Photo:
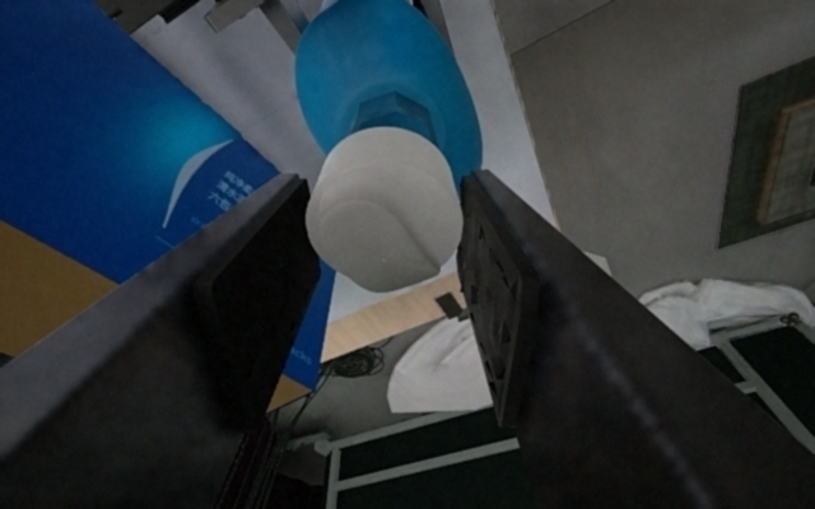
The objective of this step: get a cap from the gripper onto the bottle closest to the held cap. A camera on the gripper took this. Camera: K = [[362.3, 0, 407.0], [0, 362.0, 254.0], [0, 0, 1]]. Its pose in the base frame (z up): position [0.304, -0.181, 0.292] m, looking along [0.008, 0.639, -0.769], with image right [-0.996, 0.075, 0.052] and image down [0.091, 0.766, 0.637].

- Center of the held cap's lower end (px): (387, 191)
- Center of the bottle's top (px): (392, 156)
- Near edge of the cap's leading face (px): (384, 126)
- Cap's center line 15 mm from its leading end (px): (385, 229)
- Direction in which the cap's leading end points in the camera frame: [-0.01, -0.67, 0.75]
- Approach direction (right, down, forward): [-0.05, -0.64, 0.77]
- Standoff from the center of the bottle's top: 1.50 cm
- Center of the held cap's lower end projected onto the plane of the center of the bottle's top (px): (386, 163)
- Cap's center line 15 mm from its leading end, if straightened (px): (387, 227)
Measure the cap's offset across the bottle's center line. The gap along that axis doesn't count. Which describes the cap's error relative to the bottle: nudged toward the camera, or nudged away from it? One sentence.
It's nudged away from the camera.
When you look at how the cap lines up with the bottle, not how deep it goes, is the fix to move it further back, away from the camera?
No
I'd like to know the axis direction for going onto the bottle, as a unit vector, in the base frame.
[0.00, 0.00, -1.00]
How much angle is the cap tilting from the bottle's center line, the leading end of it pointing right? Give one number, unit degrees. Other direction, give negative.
2
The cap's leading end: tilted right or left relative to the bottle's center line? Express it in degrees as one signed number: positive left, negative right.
-2
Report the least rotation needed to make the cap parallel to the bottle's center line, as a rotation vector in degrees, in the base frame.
[2, -2, 0]
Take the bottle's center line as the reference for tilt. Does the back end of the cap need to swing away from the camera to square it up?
No
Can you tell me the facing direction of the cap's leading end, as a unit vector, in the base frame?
[-0.04, -0.03, -1.00]
